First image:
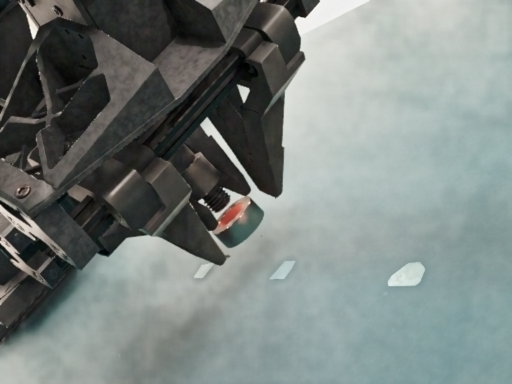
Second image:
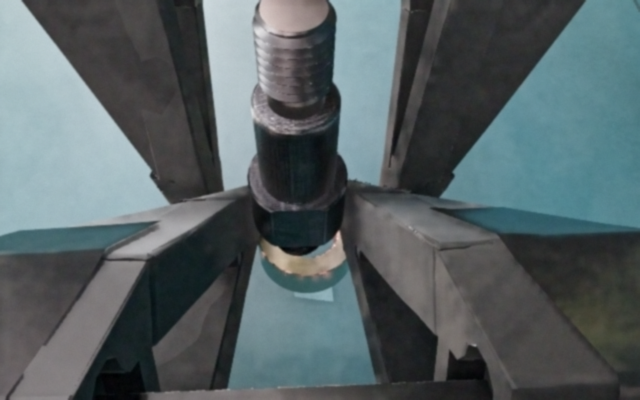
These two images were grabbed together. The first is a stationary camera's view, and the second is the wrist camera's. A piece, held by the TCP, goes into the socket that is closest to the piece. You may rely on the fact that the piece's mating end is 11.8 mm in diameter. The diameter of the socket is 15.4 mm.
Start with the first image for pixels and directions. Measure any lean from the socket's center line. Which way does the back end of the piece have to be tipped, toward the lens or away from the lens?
Toward the lens
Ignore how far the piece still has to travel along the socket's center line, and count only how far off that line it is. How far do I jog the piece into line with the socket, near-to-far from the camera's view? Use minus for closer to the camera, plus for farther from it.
-4.7 mm
